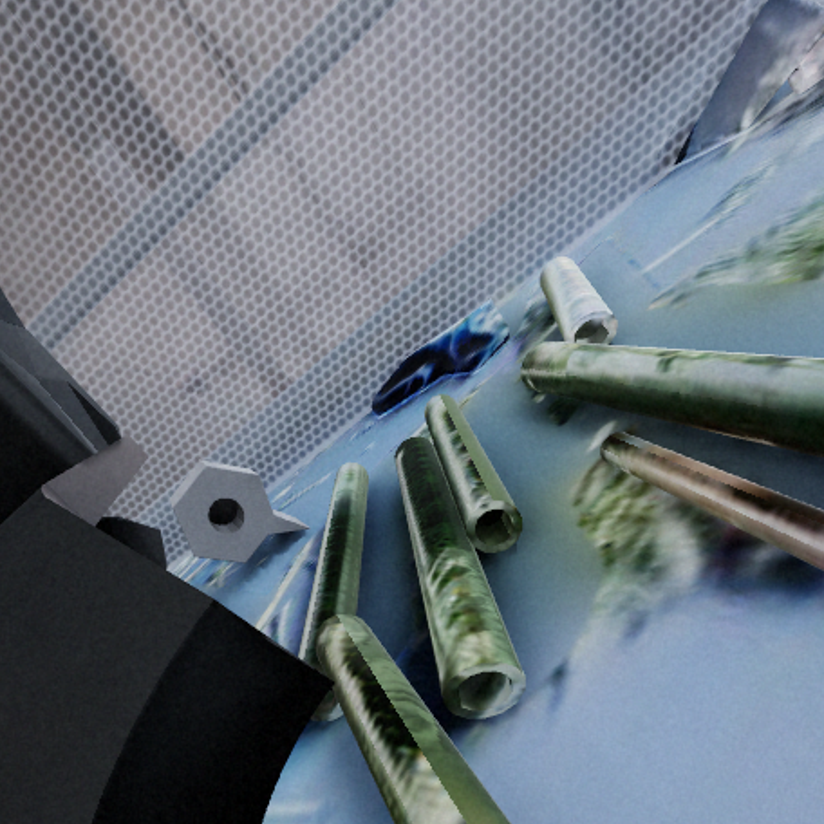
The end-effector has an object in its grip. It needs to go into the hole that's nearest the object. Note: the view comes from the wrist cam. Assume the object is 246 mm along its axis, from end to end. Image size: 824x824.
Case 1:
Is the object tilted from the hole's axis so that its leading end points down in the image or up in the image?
up
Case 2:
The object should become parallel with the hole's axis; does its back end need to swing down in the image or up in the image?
up
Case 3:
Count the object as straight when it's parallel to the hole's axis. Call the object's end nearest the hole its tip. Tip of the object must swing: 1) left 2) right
1
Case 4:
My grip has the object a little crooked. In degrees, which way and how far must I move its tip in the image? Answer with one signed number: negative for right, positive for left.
4°
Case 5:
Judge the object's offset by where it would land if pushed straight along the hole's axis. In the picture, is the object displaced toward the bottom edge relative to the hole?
Yes
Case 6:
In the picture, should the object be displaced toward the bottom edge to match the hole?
No
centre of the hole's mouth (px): [226, 516]
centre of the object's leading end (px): [343, 641]
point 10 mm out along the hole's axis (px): [228, 518]
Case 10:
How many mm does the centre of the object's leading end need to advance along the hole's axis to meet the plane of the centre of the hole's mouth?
Unclear when looking along the axis: roughly 211 to 256 mm. A side view would help.
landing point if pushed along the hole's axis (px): [250, 534]
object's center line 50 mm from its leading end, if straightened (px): [390, 696]
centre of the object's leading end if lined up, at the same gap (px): [300, 611]
